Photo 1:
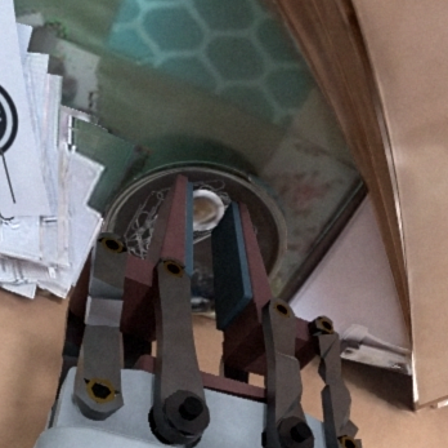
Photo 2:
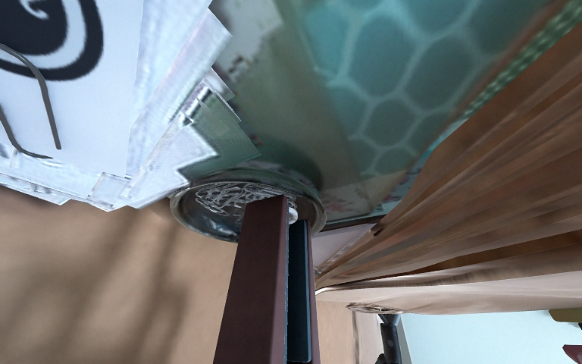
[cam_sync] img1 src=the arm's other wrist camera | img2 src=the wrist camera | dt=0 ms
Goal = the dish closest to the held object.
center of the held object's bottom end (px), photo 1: (201, 209)
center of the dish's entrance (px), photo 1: (194, 249)
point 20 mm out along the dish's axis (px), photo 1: (194, 277)
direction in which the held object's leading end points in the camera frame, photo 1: [-0.02, -0.56, 0.83]
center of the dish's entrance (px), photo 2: (252, 222)
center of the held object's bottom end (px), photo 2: (279, 214)
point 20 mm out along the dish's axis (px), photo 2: (247, 255)
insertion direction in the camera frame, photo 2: [0.01, -0.82, 0.57]
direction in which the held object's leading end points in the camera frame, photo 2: [0.01, -0.81, 0.58]
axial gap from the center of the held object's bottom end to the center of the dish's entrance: 3 mm
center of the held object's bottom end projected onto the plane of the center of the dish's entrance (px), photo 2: (279, 208)
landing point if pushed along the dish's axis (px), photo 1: (201, 205)

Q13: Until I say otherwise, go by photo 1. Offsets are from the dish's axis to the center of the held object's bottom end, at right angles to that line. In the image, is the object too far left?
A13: No

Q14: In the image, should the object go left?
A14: Yes

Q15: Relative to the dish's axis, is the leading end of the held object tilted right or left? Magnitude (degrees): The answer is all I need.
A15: 0°

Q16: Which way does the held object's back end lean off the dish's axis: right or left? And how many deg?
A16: 0°

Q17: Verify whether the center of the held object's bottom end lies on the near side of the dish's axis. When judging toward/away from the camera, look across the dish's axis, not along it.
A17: yes

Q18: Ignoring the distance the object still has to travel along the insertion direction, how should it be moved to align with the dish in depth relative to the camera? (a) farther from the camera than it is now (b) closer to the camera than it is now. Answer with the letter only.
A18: a
